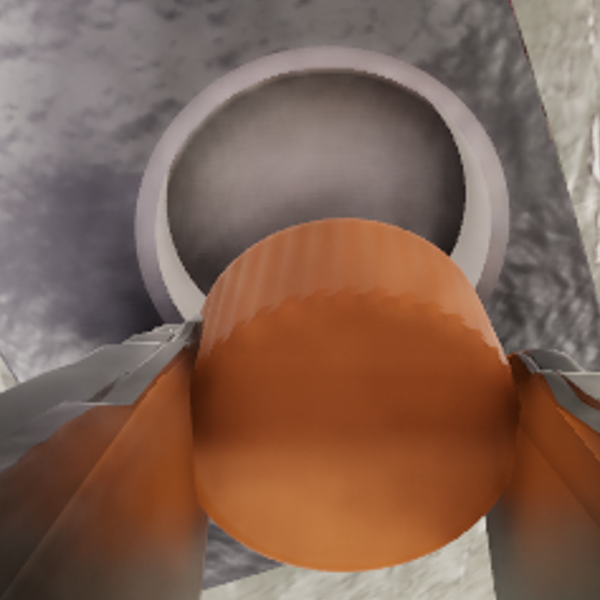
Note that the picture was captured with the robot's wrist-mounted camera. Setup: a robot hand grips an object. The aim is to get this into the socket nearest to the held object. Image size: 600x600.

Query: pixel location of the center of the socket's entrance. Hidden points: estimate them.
[326, 237]

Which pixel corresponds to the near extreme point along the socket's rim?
[289, 71]

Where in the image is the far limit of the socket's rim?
[359, 379]

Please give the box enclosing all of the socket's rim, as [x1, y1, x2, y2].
[156, 68, 490, 382]

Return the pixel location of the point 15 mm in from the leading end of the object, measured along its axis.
[352, 451]

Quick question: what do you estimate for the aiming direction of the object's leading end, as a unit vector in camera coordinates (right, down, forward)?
[-0.10, -0.29, 0.95]

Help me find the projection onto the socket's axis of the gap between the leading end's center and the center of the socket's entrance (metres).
0.002 m

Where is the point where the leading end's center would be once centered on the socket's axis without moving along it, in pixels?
[328, 245]

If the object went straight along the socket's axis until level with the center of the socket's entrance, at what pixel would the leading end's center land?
[340, 348]

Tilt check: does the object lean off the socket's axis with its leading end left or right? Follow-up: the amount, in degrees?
Right, 3.3 deg

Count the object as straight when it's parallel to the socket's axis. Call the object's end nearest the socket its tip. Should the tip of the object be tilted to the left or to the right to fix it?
The tip should be tilted to the left.

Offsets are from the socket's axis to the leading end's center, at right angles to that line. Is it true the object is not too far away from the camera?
No

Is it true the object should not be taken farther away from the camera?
Yes

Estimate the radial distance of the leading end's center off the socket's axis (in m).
0.012 m
